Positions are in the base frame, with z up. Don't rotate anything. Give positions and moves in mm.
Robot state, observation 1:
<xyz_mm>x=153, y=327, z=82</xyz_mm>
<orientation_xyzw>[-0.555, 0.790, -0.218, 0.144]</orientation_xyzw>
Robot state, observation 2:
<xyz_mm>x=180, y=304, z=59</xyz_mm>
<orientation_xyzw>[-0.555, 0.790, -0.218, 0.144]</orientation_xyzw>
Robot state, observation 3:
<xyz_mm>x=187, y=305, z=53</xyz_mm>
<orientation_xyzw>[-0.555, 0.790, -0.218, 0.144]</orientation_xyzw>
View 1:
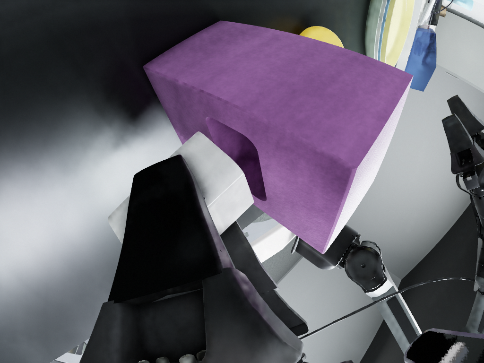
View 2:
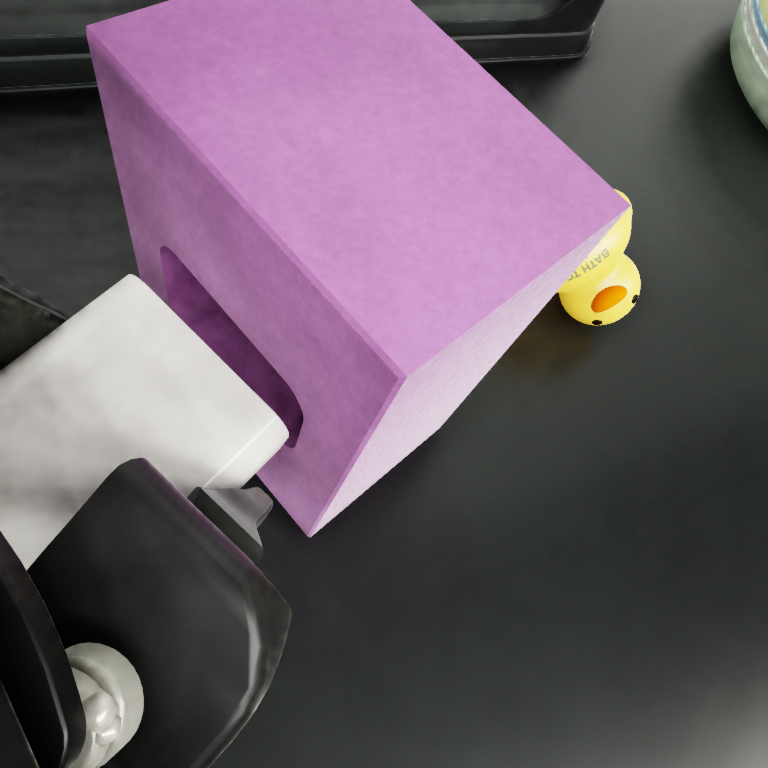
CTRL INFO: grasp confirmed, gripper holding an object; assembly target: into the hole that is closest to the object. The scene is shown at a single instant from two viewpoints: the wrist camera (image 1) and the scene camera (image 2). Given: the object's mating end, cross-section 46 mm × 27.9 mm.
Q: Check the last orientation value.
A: [-0.555, 0.790, -0.218, 0.144]

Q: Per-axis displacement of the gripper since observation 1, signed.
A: x=34, y=-22, z=-29
